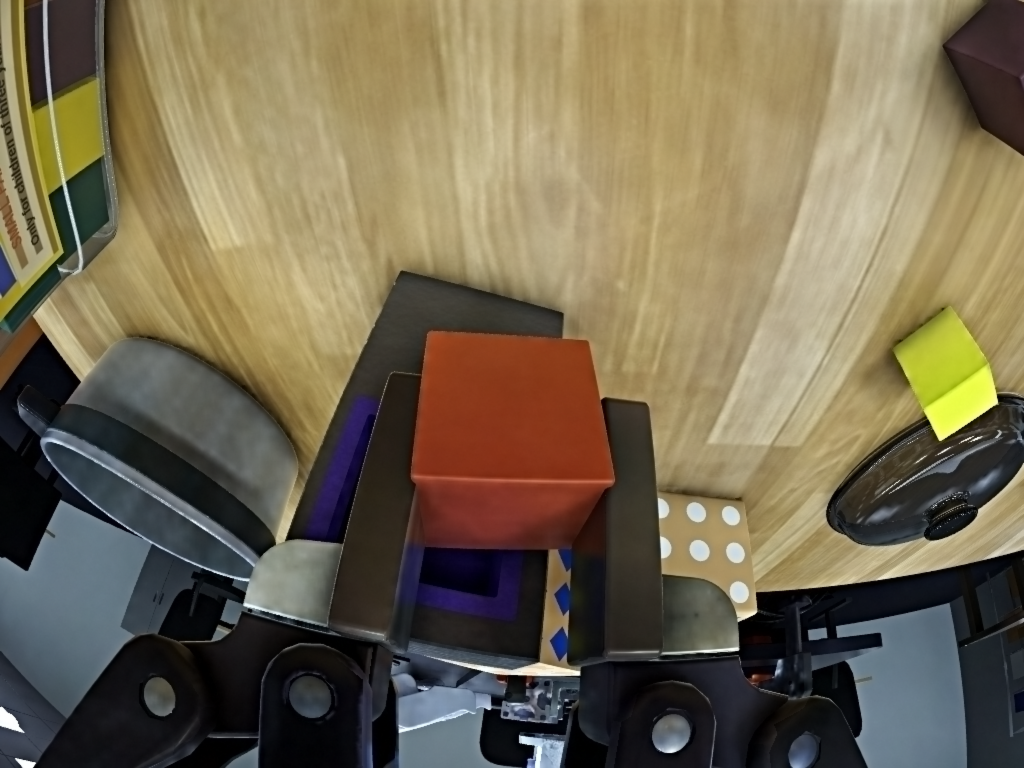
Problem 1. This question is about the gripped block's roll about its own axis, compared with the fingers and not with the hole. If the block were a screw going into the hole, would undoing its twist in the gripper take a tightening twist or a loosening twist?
It would take a tightening twist of 5.7 degrees.

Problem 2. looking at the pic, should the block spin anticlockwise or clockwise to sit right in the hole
clockwise

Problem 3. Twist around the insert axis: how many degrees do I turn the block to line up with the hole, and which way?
8.3°, clockwise

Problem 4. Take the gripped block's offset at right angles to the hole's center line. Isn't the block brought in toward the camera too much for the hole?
No

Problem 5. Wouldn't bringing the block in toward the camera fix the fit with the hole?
Yes

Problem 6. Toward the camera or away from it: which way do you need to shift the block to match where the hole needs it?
Toward

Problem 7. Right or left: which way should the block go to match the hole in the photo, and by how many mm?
Left, 11 mm

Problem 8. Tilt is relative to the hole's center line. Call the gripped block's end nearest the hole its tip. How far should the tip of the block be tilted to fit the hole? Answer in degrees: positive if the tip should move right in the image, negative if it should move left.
-7.6°

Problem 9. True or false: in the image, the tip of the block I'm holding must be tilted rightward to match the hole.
False

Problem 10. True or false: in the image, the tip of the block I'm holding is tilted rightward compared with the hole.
True
